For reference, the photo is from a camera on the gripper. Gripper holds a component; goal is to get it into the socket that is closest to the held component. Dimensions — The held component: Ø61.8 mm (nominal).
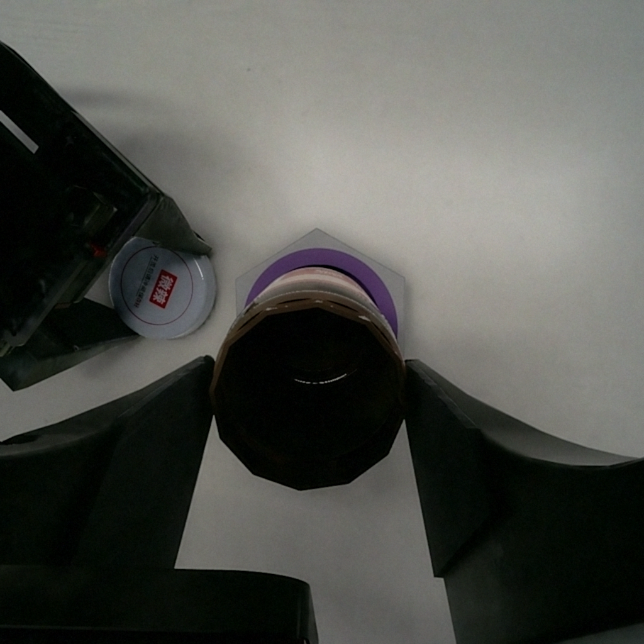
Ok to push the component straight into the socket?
No. Swing the component's rear end 11 degrees left and 5 degrees up in the image, pivoting on its leading end. Then push it straight in.
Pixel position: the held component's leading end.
(314, 330)
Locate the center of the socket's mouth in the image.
(317, 328)
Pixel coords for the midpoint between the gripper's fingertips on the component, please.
(310, 349)
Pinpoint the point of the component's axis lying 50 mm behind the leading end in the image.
(312, 356)
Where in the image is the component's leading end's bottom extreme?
(314, 386)
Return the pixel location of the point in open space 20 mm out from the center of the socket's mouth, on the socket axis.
(309, 332)
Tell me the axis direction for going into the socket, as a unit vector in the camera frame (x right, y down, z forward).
[0.18, -0.10, 0.98]
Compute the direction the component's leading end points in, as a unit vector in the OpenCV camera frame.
[0.00, -0.19, 0.98]
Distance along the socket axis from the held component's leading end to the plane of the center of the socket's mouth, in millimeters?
Hard to tell when looking along the axis: roughly 9 to 33 mm. A side view would help.
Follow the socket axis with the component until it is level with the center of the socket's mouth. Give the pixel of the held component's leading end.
(318, 327)
